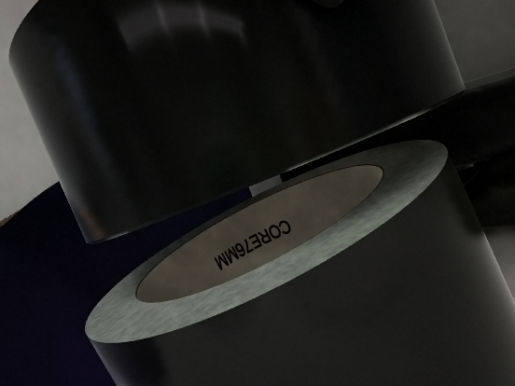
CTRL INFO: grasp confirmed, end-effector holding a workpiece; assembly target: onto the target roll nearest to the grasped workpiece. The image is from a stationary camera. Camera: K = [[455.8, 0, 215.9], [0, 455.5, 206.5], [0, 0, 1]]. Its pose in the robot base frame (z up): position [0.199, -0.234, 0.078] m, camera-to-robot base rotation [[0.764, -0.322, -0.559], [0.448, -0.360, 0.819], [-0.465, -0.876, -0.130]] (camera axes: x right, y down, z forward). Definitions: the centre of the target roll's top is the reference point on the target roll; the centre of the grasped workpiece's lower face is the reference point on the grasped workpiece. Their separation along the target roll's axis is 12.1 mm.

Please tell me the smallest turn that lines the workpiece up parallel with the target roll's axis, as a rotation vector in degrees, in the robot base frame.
[6, -2, 0]
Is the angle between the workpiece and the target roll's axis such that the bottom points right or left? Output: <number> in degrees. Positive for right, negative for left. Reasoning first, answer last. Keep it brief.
Bottom at [265, 170]
50 mm back along its center line: [202, 15]
If it were straight, that would be at [187, 18]
The difference has a component of 15.6 px right
At about 3.42 px/mm, that's 15.6 / 3.42 = 4.6 mm
Its upper end leans asin(4.6 / 50) = 5° that way, so its bottom points left
Answer: -5
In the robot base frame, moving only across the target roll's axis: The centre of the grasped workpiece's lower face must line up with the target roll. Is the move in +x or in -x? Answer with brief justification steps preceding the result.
Move right ≈ -10.6 mm, along [0.88, 0.48, 0.00]
Move away from the camera ≈ -8.3 mm, along [-0.48, 0.88, 0.00]
x: -10.6 × 0.88 + -8.3 × -0.48 = -5.3 mm
Answer: -x
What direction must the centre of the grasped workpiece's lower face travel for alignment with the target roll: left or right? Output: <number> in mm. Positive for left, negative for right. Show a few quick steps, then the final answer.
Bottom at [265, 170], target roll at [253, 226]
Gap along the axis ≈ 12.1 mm
Pushed straight on, it lands at [282, 205]
Its miss has a component of 35.3 px right
Scale that way ≈ 3.33 px/mm
Offset = 35.3 / 3.33 = 10.6 mm
Answer: 10.6
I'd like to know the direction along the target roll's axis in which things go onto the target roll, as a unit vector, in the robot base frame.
[0.00, 0.00, -1.00]
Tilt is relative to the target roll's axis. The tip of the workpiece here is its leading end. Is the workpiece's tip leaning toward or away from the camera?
It's leaning toward the camera.
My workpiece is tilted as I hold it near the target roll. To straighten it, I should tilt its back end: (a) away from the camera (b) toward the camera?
b
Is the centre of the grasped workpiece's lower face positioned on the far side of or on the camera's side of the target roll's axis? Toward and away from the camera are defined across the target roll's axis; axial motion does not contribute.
far side
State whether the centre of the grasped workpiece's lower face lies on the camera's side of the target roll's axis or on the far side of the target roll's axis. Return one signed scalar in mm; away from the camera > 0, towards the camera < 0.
8.3
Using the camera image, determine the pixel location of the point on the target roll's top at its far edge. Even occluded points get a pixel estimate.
[246, 199]
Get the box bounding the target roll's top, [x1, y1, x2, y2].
[84, 139, 444, 341]
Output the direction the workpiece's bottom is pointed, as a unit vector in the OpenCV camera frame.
[0.38, 0.92, 0.06]
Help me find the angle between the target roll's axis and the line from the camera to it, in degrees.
78 degrees
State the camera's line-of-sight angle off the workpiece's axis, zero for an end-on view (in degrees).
88 degrees
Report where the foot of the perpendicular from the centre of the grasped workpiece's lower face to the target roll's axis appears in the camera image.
[234, 190]
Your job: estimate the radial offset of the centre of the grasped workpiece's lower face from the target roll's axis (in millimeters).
13.5 mm
